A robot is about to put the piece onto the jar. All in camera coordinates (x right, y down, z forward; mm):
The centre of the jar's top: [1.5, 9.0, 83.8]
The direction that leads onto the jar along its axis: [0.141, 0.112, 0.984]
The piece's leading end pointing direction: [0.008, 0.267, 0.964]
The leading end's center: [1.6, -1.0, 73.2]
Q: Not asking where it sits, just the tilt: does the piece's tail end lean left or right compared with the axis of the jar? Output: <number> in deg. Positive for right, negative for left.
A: +7.6

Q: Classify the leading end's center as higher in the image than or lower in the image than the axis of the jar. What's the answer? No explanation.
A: higher

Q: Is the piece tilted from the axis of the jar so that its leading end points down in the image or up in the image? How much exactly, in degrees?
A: down, 9.0 deg
